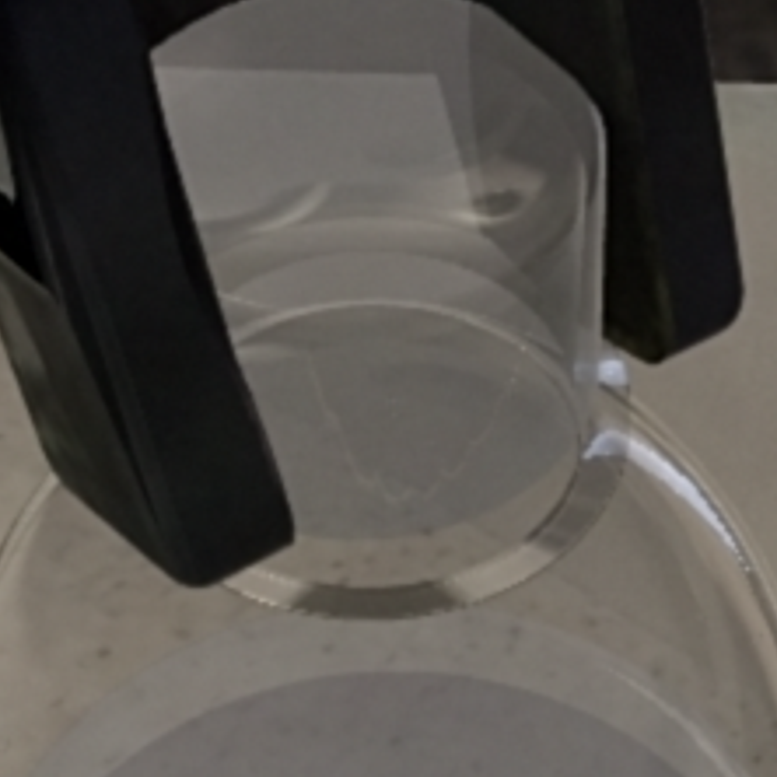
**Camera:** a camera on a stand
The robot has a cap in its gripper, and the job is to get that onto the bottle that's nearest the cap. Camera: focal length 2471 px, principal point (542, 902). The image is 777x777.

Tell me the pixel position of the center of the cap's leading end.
(366, 362)
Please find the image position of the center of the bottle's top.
(371, 395)
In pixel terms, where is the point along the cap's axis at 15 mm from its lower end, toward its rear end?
(350, 176)
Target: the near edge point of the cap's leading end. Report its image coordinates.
(373, 540)
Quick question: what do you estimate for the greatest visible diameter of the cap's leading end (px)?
467 px
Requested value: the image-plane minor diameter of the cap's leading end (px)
336 px
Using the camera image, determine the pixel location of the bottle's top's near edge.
(379, 601)
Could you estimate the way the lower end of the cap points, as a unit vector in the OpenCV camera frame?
[0.00, 0.54, 0.84]
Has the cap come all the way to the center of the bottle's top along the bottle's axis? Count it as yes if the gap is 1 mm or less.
Yes
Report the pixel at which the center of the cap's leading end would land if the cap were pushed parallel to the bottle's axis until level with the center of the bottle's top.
(366, 373)
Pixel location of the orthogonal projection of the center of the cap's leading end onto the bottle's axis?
(370, 384)
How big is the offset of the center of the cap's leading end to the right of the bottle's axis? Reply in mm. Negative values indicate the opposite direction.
-0.2
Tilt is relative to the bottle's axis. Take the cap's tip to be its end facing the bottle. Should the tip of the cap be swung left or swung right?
It should be swung left.
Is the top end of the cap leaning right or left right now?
Left
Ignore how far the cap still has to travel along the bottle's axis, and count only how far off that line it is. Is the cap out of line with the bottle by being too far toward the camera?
No
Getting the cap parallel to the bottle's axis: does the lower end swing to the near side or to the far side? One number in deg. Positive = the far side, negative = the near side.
1
